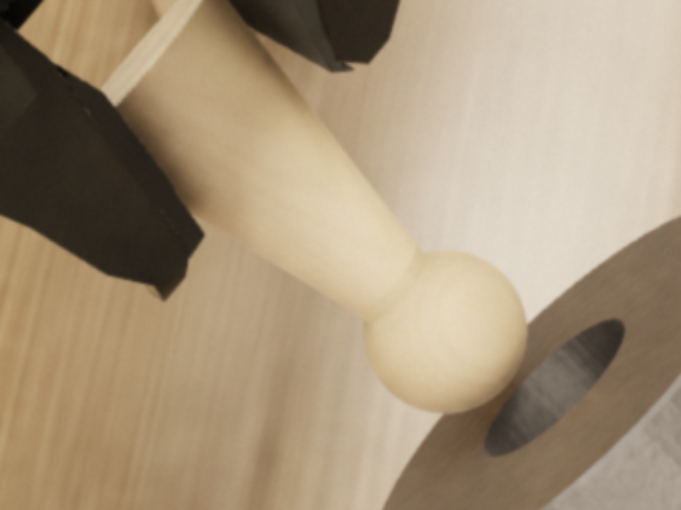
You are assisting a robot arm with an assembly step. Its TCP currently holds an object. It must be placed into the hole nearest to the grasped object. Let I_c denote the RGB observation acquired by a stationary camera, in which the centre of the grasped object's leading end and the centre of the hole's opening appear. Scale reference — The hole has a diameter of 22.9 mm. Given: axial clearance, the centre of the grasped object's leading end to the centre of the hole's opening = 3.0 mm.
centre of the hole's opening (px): (552, 387)
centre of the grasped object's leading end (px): (501, 382)
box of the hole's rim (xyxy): [483, 319, 624, 456]
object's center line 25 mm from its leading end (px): (359, 255)
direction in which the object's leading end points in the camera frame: [0.74, 0.61, 0.29]
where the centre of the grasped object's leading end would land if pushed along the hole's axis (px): (517, 398)
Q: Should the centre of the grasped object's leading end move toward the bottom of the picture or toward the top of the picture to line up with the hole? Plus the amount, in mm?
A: up, 4.0 mm
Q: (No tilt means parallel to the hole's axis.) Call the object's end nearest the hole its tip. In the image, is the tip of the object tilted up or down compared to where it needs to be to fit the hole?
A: up
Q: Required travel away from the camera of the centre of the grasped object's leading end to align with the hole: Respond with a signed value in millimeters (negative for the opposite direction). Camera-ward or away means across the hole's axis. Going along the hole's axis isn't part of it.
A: -7.3
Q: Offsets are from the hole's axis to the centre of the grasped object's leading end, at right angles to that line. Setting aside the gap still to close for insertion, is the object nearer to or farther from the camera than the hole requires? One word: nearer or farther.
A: farther
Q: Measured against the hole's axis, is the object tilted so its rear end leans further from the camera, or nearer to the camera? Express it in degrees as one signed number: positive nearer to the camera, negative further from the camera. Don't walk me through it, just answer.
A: 6
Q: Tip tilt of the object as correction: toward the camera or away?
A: As correction, the tip should be tilted 6° toward the camera.
